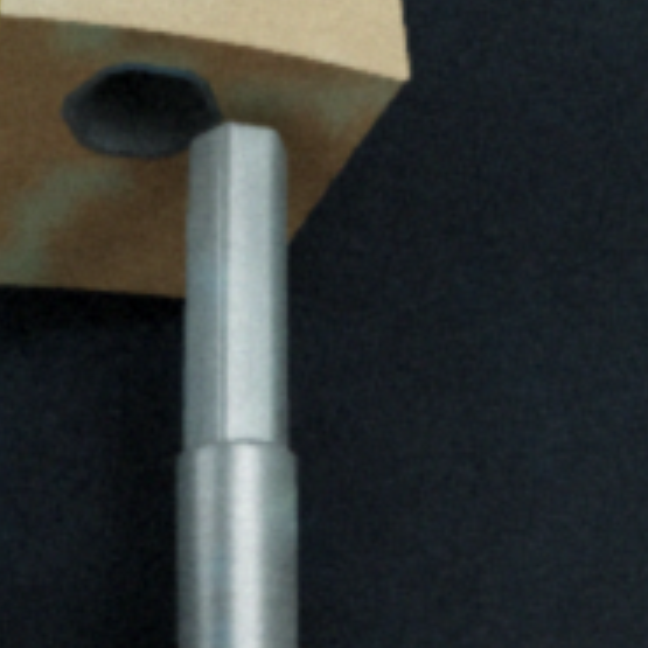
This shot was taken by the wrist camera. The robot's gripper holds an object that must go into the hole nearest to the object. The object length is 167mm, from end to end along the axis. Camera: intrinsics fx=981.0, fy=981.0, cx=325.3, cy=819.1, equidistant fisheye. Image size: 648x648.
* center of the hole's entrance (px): [141, 114]
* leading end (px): [238, 142]
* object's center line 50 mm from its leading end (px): [237, 573]
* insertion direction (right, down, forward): [-0.04, -1.00, -0.01]
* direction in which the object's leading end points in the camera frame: [-0.01, -0.99, -0.13]
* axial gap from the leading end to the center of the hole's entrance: 5 mm
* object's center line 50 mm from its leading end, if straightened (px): [245, 562]
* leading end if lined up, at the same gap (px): [139, 145]
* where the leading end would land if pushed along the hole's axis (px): [238, 110]
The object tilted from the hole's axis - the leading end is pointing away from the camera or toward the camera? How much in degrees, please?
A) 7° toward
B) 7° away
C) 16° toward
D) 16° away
A
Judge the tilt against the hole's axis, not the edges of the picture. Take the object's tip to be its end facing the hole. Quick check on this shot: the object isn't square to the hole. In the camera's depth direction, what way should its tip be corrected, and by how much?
Away from the camera, 7°
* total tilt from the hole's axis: 7°
